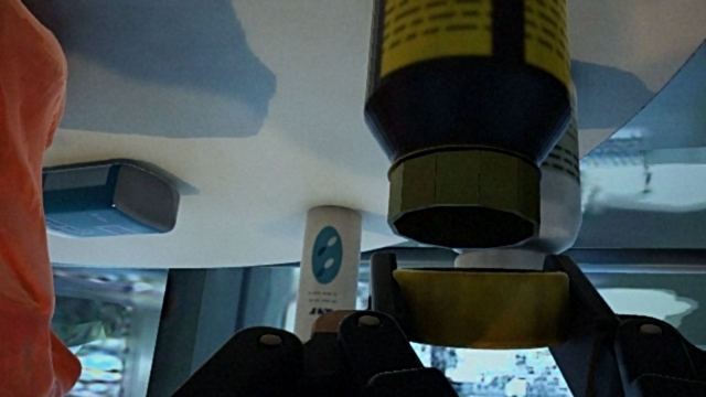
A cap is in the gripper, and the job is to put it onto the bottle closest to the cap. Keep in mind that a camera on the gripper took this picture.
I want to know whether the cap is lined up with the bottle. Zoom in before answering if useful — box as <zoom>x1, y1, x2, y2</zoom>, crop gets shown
<zoom>350, 90, 630, 370</zoom>
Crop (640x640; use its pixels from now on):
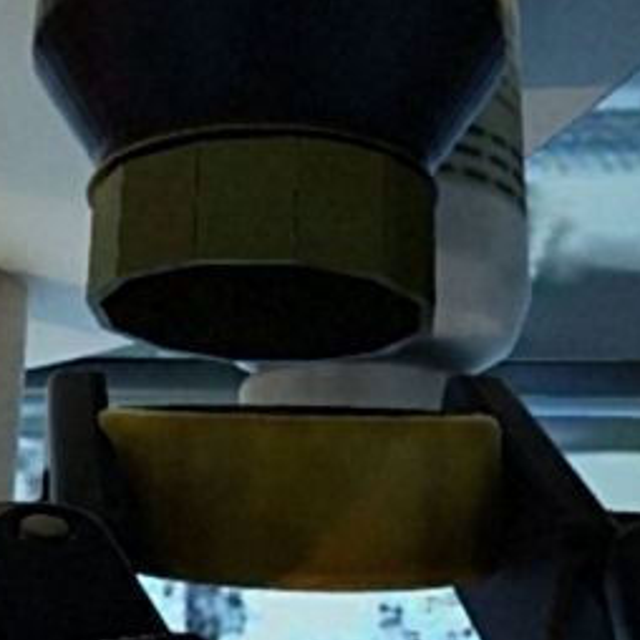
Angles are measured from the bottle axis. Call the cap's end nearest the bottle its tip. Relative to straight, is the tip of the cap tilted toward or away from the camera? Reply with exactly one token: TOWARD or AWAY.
TOWARD
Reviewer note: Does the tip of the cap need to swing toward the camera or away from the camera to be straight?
The tip needs to swing 16° away from the camera.
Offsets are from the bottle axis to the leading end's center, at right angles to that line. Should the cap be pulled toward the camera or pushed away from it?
pulled
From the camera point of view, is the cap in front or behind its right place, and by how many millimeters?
Behind, 5.3 mm
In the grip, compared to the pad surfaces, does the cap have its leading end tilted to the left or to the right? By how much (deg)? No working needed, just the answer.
0°
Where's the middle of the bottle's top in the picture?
(259, 318)
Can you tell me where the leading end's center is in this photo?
(292, 407)
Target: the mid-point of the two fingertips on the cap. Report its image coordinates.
(265, 441)
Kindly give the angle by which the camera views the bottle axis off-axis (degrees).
72°
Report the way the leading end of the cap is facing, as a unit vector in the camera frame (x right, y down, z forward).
[0.02, -1.00, 0.08]
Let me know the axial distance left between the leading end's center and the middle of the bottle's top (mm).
8.1 mm
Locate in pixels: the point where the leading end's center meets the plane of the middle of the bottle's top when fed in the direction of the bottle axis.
(292, 334)
